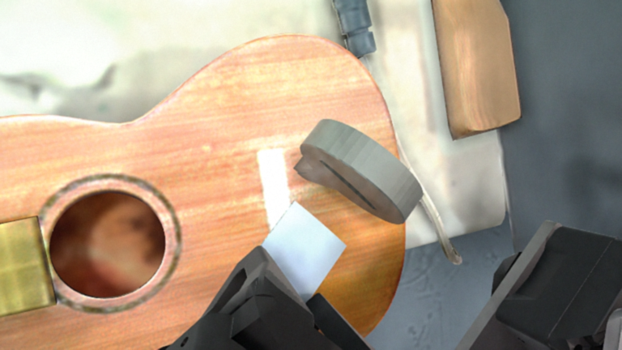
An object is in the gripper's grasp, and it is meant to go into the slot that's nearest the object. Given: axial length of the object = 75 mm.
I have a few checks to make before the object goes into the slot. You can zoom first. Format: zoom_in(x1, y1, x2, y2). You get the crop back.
zoom_in(230, 80, 440, 290)
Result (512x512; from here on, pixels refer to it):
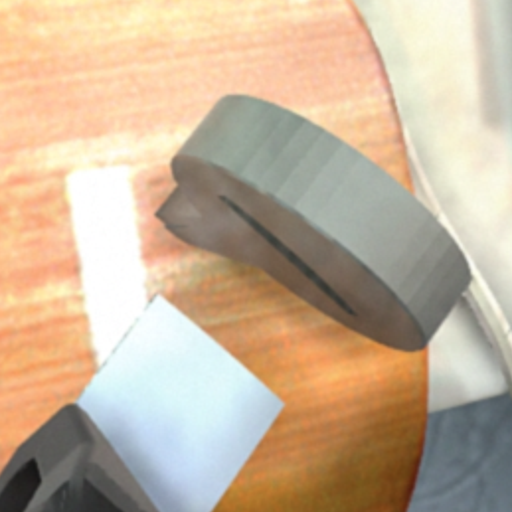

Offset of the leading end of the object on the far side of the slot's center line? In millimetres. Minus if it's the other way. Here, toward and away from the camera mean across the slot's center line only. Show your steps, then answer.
Leading end at (222, 350), slot at (292, 258)
Gap along the axis ≈ 23.5 mm
Pushed straight in, it lands at (296, 252)
Its miss has a component of 6.7 px towards the camera
Scale that way ≈ 1.09 px/mm
Offset = 6.7 / 1.09 = 6.1 mm
=> -6.1

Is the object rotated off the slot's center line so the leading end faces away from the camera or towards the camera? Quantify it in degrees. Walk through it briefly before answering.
If it were straight, the object would be seen about 84° from end-on
It's seen about 79° from end-on
Its back end leans 84 - 79 = 5° towards the camera, so its leading end points away from the camera
=> 5° away

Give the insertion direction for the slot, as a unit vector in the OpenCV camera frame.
[0.60, -0.78, 0.18]

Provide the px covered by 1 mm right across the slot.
5.1

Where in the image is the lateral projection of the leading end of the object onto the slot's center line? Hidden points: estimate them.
(221, 353)
